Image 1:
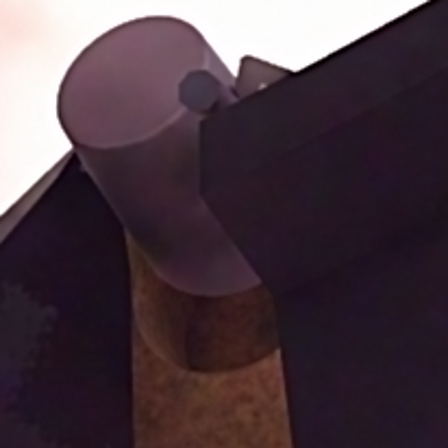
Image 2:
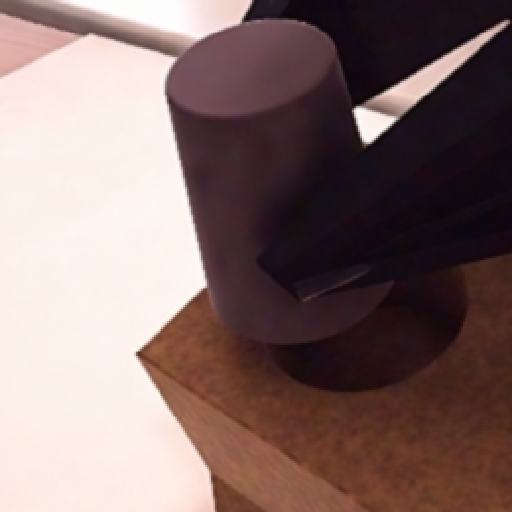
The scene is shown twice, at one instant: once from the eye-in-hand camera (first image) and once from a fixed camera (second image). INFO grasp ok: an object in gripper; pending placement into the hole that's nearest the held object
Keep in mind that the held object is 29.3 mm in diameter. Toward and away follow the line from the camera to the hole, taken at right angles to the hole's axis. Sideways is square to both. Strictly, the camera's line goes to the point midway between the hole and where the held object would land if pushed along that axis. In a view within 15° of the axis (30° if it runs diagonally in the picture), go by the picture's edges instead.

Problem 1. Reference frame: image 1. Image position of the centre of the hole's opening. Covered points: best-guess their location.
(224, 277)

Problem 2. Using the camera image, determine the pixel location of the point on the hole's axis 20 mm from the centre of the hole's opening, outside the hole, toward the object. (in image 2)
(335, 211)

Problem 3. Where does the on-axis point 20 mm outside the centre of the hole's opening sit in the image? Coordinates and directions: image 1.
(169, 213)

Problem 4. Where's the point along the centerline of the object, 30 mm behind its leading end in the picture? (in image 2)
(257, 99)

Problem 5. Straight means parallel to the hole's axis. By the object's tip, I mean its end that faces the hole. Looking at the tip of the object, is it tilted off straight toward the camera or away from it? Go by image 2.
Toward

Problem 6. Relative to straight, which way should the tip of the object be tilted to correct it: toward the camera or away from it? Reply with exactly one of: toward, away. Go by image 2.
away

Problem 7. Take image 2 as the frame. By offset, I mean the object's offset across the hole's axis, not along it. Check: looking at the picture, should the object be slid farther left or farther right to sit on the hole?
Farther right

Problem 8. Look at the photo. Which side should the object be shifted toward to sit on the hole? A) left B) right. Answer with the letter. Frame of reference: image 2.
B

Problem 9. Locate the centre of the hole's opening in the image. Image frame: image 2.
(361, 305)

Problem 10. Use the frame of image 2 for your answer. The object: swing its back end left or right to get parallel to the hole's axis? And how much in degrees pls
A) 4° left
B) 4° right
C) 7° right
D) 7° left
A

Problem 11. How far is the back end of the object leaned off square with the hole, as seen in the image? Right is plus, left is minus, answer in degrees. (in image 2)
4°

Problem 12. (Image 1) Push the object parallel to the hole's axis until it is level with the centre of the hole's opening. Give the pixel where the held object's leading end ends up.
(243, 234)

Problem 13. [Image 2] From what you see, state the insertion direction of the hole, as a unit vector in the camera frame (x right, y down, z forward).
[0.22, 0.54, 0.81]

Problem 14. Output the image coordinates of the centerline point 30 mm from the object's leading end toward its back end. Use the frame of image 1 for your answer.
(144, 99)

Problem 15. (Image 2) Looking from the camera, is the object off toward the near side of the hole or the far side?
Far side

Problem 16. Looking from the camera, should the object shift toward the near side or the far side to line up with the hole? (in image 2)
Near side

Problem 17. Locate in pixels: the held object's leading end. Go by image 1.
(225, 211)

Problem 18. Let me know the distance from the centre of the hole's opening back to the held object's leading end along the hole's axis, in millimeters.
7.7 mm

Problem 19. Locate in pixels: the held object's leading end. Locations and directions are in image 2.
(301, 271)

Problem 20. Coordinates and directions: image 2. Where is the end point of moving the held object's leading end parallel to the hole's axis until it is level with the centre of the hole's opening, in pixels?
(312, 304)

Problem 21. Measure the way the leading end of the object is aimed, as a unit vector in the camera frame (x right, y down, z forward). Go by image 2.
[0.17, 0.59, 0.79]

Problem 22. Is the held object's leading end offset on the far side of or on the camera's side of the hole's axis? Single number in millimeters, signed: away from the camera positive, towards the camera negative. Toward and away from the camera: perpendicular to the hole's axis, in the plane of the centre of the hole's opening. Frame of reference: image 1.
4.5

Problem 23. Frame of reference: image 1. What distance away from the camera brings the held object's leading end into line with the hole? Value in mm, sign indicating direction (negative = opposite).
-4.5

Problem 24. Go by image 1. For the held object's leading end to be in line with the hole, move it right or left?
left

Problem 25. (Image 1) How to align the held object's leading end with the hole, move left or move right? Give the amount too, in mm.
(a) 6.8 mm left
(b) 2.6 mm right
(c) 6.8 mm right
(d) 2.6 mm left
a
